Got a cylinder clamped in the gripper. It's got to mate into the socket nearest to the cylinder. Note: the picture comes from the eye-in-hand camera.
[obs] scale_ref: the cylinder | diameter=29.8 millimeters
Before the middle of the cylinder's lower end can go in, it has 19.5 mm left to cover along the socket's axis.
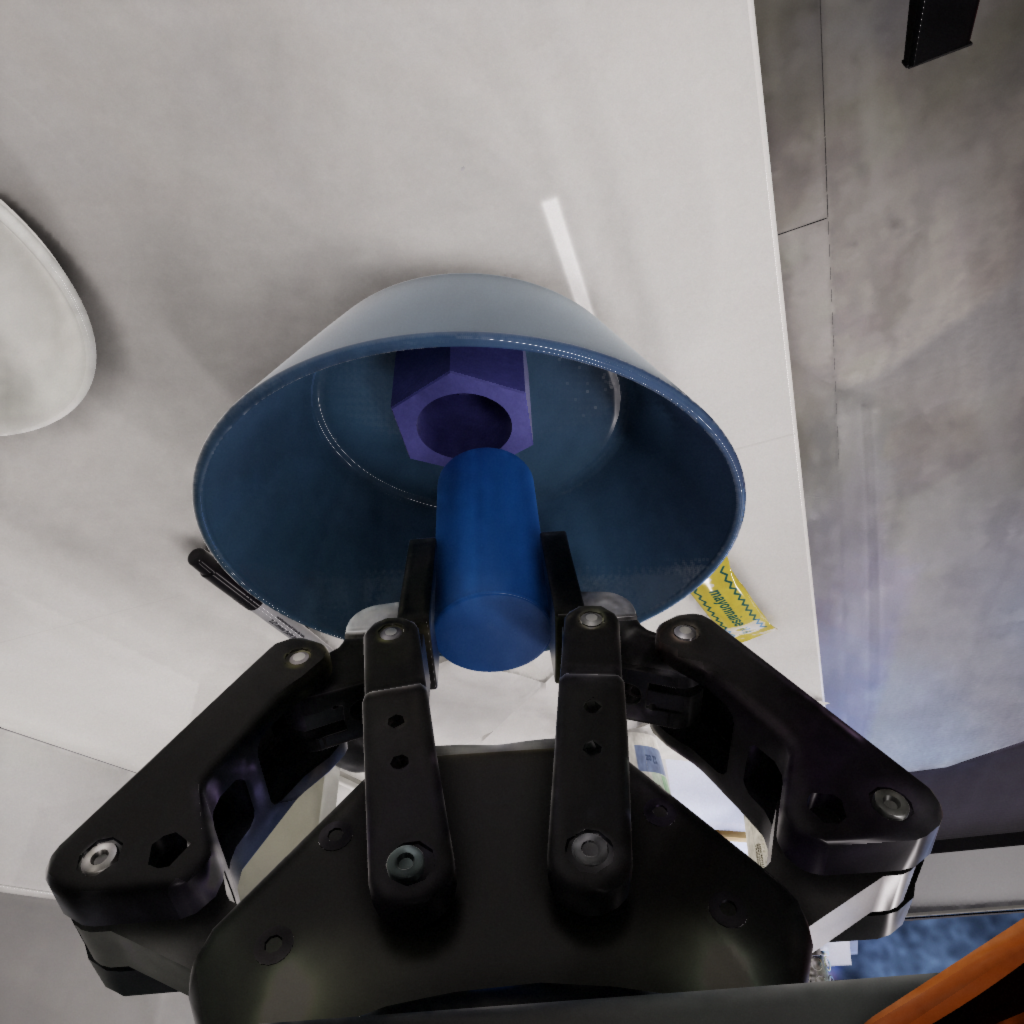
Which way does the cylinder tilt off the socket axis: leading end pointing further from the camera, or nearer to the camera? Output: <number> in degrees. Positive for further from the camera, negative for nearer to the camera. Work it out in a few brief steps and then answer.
Leading end at (485, 486)
50 mm back along its center line: (491, 606)
If it were straight, that would be at (487, 632)
The difference has a component of 21.7 px nearer to the camera
At about 1.79 px/mm, that's 21.7 / 1.79 = 12.1 mm
Its tail end leans asin(12.1 / 50) = 14° that way, so its leading end points further from the camera
Answer: 14
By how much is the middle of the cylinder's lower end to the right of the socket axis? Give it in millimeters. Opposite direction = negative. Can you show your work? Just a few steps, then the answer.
Leading end at (485, 486), socket at (464, 427)
Gap along the axis ≈ 19.5 mm
Pushed straight in, it lands at (485, 439)
Its miss has a component of 20.7 px to the right
Scale that way ≈ 3.1 px/mm
Offset = 20.7 / 3.1 = 6.7 mm
Answer: 6.7
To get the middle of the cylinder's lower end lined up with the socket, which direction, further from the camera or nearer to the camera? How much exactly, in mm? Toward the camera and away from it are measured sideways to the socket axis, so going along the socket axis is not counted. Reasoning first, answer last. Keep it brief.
Leading end at (485, 486), socket at (464, 427)
Gap along the axis ≈ 19.5 mm
Pushed straight in, it lands at (485, 439)
Its miss has a component of 11.3 px further from the camera
Scale that way ≈ 2.11 px/mm
Offset = 11.3 / 2.11 = 5.4 mm
Answer: Nearer, 5.4 mm
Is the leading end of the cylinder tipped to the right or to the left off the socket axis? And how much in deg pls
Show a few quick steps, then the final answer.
Leading end at (485, 486)
50 mm back along its center line: (491, 606)
If it were straight, that would be at (487, 632)
The difference has a component of 3.2 px to the right
At about 3.82 px/mm, that's 3.2 / 3.82 = 0.8 mm
Its tail end leans asin(0.8 / 50) = 1° that way, so its leading end points to the left
Answer: Left, 1 degree
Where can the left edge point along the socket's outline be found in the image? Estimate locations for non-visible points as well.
(416, 427)
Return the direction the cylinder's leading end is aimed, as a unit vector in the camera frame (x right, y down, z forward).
[-0.06, -0.64, 0.77]
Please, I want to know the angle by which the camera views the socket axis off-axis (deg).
47 degrees
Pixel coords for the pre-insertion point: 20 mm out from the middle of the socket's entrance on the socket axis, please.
(464, 476)
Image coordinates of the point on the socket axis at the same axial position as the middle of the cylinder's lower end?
(464, 475)
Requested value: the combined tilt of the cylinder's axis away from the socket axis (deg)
14 degrees
